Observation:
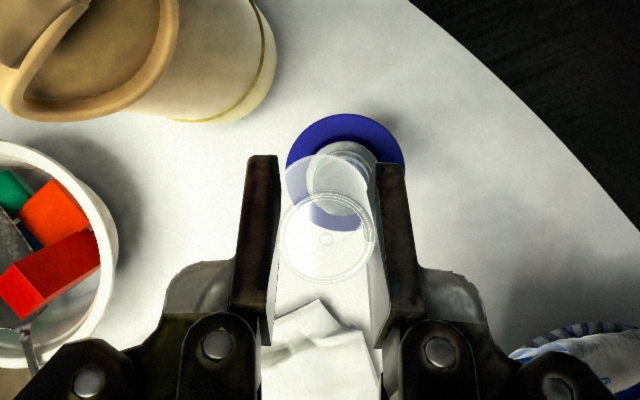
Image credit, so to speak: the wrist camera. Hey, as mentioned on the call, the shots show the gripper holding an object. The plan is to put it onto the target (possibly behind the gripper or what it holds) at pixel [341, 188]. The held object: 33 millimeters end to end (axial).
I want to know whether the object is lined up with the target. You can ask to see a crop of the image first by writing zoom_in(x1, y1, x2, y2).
zoom_in(230, 120, 410, 300)
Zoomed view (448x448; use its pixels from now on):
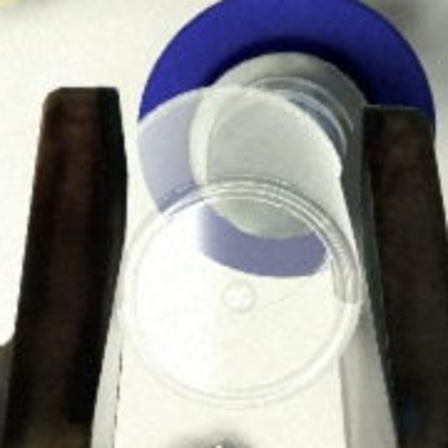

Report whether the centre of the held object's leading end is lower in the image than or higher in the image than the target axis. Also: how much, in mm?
Lower, 2.9 mm

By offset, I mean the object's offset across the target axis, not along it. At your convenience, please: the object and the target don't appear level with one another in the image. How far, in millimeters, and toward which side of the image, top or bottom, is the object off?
Toward the bottom, 2.9 mm

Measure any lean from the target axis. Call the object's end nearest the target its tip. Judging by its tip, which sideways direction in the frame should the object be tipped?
Right

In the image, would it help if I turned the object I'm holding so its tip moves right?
Yes

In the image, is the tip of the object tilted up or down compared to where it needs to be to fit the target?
up

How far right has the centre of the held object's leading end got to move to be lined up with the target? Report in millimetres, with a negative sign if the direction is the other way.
5.4

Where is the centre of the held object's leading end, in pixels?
[227, 205]

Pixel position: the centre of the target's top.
[276, 170]

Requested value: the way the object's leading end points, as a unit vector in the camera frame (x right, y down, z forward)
[-0.03, -0.23, 0.97]

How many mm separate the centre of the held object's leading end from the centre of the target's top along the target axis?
Hard to tell when looking along the axis: about 5 to 19 mm. A look from the side would settle it.

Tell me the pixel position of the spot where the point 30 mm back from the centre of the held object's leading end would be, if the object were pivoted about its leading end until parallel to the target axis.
[203, 256]

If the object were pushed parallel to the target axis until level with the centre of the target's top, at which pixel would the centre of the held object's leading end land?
[232, 193]
